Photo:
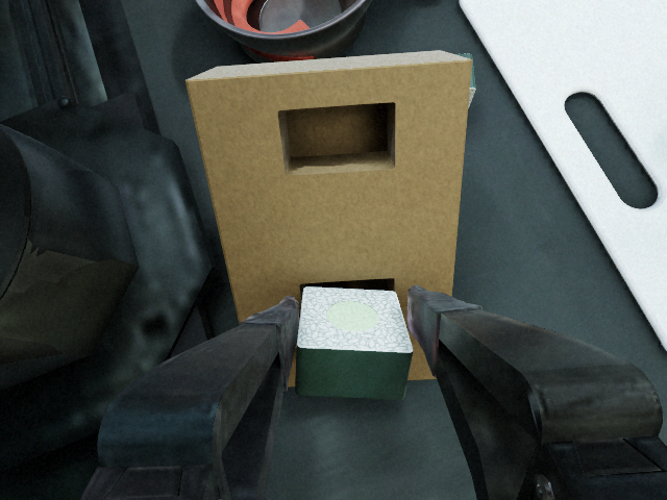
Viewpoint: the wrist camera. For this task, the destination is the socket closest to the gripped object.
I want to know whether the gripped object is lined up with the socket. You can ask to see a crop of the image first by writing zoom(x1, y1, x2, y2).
zoom(250, 230, 450, 430)
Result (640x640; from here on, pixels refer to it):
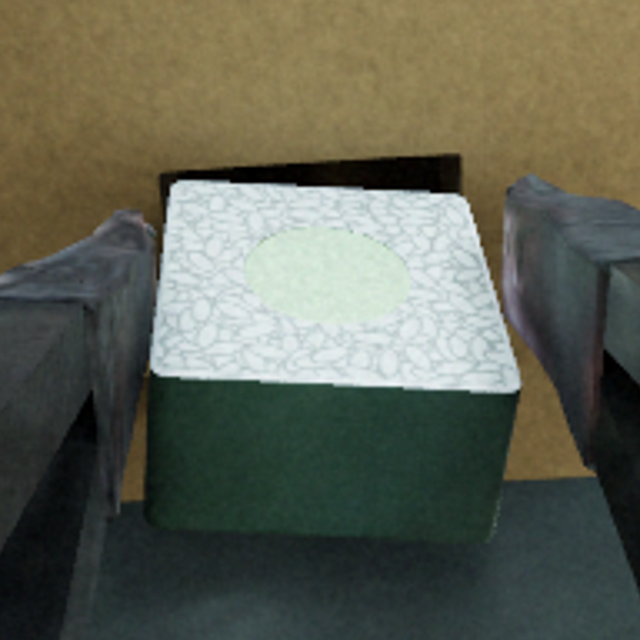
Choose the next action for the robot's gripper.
Tilt the gripped object's tail end 3° to the far side, pivoting on its leading end. Twist it 8° counterclockwise, as seen from its tail end. Move the gripped object 1.6 mm to the near side. Then push it straight in.
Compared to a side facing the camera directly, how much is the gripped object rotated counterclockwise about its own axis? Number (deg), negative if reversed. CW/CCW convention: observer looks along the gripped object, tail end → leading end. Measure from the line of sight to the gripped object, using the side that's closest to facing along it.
-8
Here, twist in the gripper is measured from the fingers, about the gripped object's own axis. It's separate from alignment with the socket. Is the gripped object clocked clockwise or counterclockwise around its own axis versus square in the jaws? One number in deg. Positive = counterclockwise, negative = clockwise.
-7
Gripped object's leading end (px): (312, 256)
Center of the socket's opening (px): (313, 234)
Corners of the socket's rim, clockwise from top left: (157, 171), (462, 153), (461, 294), (174, 310)
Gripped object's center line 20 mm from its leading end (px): (319, 357)
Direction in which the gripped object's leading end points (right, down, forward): [-0.01, -0.44, 0.90]
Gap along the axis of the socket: 2.5 mm
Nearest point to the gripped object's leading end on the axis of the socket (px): (314, 246)
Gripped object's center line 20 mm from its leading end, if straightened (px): (319, 364)
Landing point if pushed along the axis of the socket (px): (311, 244)
